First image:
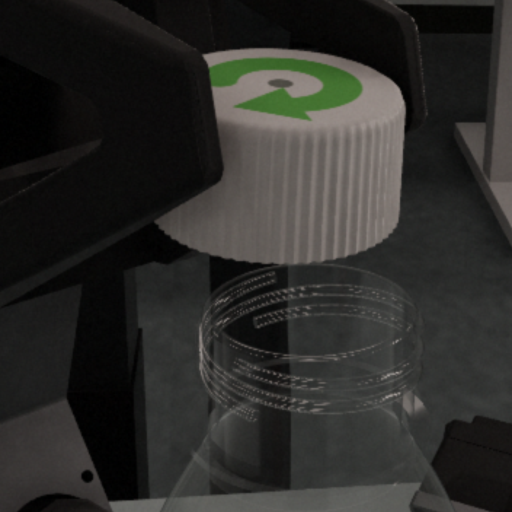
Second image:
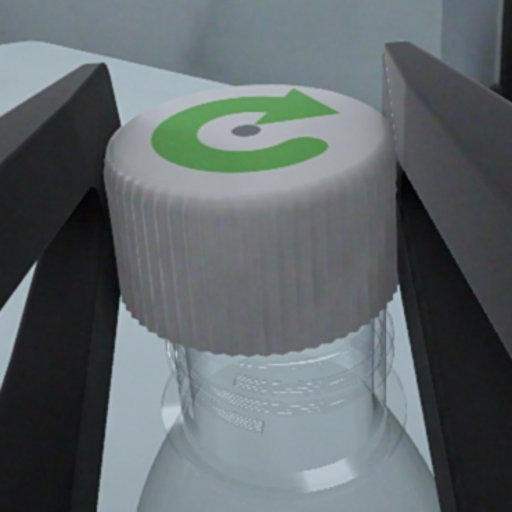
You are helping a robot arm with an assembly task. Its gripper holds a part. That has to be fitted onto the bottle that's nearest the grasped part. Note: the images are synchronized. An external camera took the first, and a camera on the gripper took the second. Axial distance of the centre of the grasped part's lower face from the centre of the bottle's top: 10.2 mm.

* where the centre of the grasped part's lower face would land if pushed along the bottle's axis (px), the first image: (276, 280)
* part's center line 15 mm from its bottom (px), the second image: (247, 147)
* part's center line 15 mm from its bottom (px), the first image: (280, 98)

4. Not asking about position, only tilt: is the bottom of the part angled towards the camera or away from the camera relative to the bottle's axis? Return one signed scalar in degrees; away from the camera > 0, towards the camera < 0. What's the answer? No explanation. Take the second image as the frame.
-2

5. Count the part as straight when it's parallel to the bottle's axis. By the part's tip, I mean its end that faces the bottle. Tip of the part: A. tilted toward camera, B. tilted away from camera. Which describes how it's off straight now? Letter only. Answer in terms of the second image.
A
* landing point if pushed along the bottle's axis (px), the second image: (262, 340)
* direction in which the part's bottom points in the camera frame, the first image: [-0.09, 0.90, 0.42]
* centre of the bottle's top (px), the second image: (275, 295)
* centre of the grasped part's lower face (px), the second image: (257, 268)
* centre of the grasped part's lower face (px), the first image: (276, 209)
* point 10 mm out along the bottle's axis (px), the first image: (312, 235)
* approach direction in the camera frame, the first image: [-0.06, 0.91, 0.40]

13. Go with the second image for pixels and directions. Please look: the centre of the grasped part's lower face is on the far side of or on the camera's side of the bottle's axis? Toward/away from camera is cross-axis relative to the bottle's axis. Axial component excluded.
camera's side
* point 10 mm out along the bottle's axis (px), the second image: (270, 228)
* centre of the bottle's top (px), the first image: (311, 307)

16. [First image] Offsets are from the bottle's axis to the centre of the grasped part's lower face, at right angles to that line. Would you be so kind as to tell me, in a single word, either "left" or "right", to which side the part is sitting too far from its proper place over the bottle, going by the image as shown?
left

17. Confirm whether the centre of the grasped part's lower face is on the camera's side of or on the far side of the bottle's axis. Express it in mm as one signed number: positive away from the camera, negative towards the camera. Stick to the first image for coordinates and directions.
7.7
